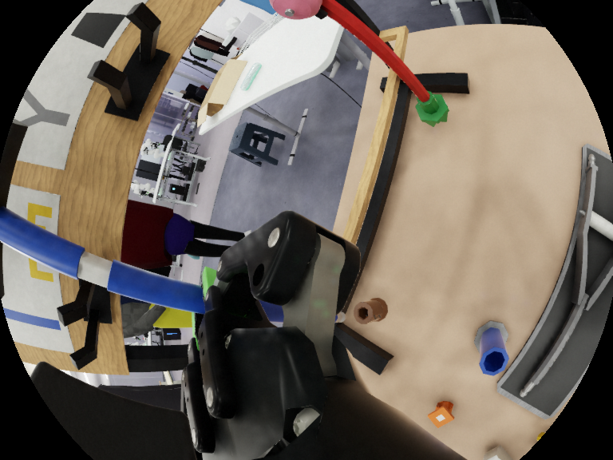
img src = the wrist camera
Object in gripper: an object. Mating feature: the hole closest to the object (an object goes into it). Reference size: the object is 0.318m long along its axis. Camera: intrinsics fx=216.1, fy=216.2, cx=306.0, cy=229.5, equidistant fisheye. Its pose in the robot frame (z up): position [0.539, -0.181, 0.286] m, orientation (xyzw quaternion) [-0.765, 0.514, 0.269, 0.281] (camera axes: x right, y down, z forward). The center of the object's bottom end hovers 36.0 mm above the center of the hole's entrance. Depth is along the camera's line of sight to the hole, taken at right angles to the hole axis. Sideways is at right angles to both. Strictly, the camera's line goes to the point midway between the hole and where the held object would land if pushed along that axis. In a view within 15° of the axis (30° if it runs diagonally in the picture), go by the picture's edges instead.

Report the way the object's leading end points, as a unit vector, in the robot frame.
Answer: [-0.19, -0.04, -0.98]
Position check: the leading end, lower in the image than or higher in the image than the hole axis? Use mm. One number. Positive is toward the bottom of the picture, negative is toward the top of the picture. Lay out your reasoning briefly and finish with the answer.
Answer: Leading end at (343, 317), hole at (362, 313)
Gap along the axis ≈ 36.0 mm
Pushed straight in, it lands at (359, 312)
Its miss has a component of 1.3 px toward the top of the picture
Scale that way ≈ 0.78 px/mm
Offset = 1.3 / 0.78 = 1.7 mm
=> -1.7
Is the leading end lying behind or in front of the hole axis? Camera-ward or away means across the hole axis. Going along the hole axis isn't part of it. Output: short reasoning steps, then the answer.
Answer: Leading end at (343, 317), hole at (362, 313)
Gap along the axis ≈ 36.0 mm
Pushed straight in, it lands at (359, 312)
Its miss has a component of 2.6 px away from the viewer
Scale that way ≈ 0.68 px/mm
Offset = 2.6 / 0.68 = 3.8 mm
=> Behind
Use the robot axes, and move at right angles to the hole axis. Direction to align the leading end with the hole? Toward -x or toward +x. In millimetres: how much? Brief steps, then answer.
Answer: Move toward the bottom of the picture ≈ 1.7 mm, along [-0.69, -0.72, 0.00]
Move away from the viewer ≈ -3.8 mm, along [-0.72, 0.69, 0.00]
x: 1.7 × -0.69 + -3.8 × -0.72 = 1.6 mm
=> 1.6 mm +x
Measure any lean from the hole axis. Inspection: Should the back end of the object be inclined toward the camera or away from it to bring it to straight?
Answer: The back end should be inclined 6° away from the camera.
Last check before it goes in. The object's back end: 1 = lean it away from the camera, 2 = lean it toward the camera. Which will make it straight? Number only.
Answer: 1
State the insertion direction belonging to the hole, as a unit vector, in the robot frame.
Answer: [0.00, 0.00, -1.00]
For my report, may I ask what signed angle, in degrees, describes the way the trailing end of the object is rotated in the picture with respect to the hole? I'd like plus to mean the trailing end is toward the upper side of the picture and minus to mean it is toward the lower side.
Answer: +9°
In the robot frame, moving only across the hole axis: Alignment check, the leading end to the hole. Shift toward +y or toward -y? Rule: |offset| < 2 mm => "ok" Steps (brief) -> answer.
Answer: Move toward the bottom of the picture ≈ 1.7 mm, along [-0.69, -0.72, 0.00]
Move away from the viewer ≈ -3.8 mm, along [-0.72, 0.69, 0.00]
y: 1.7 × -0.72 + -3.8 × 0.69 = -3.8 mm
=> -y
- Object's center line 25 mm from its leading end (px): (330, 316)
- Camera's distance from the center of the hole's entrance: 27.7 cm
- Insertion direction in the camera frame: [0.70, 0.15, 0.70]
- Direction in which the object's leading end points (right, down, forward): [0.65, 0.34, 0.68]
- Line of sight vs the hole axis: 31 deg
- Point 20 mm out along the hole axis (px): (353, 315)
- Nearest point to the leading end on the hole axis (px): (346, 317)
